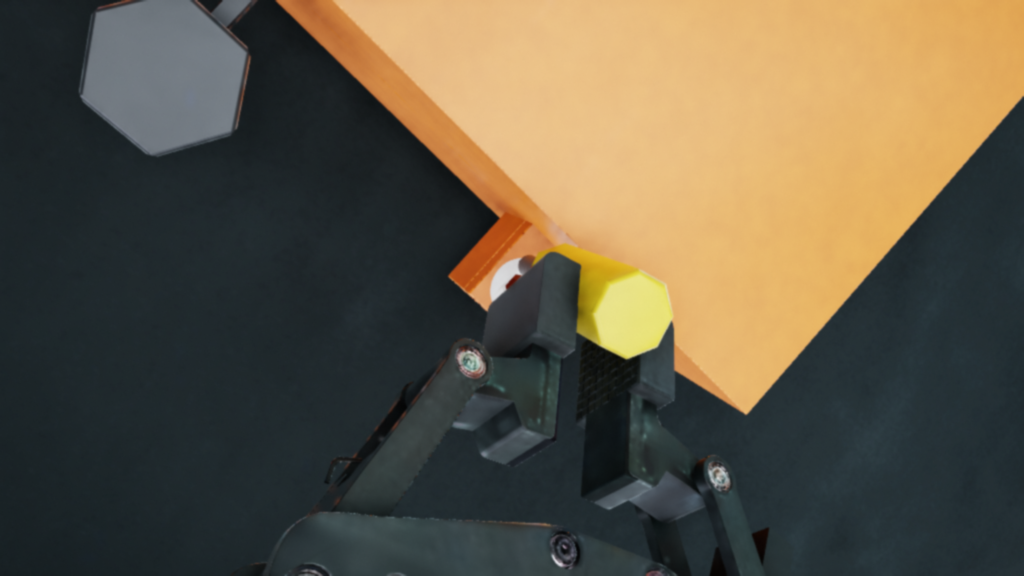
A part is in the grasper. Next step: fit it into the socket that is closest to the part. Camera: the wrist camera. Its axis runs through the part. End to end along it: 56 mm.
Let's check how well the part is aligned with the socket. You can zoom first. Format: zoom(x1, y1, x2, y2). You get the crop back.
zoom(440, 180, 610, 350)
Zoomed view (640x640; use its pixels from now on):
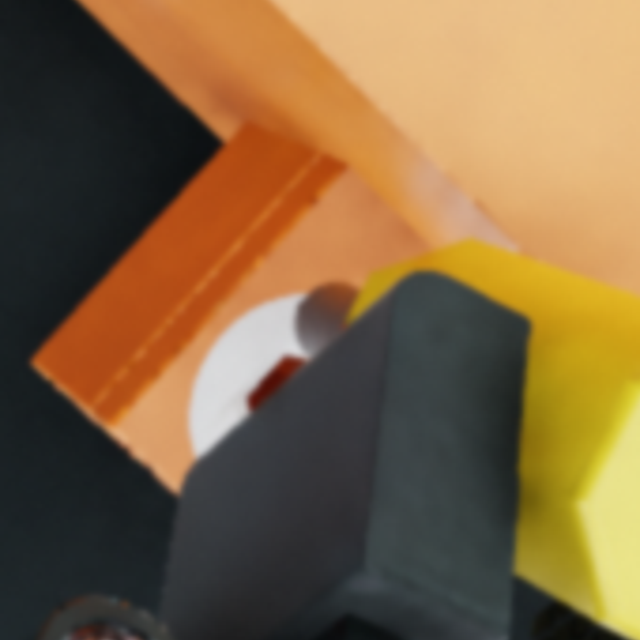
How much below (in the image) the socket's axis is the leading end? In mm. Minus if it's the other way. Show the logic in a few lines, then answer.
Leading end at (312, 313), socket at (304, 412)
Gap along the axis ≈ 7.1 mm
Pushed straight in, it lands at (276, 292)
Its miss has a component of 121.1 px up in the image
Scale that way ≈ 15.75 px/mm
Offset = 121.1 / 15.75 = 7.7 mm
Final answer: -7.7
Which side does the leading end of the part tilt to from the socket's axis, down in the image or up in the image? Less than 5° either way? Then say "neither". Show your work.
Leading end at (312, 313)
30 mm back along its center line: (504, 403)
If it were straight, that would be at (499, 421)
The difference has a component of 17.5 px up in the image
At about 19.18 px/mm, that's 17.5 / 19.18 = 0.9 mm
Its rear end leans asin(0.9 / 30) = 2° that way, so its leading end points down in the image
Final answer: neither
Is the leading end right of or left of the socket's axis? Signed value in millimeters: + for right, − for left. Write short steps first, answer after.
Leading end at (312, 313), socket at (304, 412)
Gap along the axis ≈ 7.1 mm
Pushed straight in, it lands at (276, 292)
Its miss has a component of 28.1 px left
Scale that way ≈ 15.32 px/mm
Offset = 28.1 / 15.32 = 1.8 mm
Final answer: -1.8
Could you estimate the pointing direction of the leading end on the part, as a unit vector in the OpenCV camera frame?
[-0.31, -0.18, 0.93]
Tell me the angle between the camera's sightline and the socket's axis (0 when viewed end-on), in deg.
22°
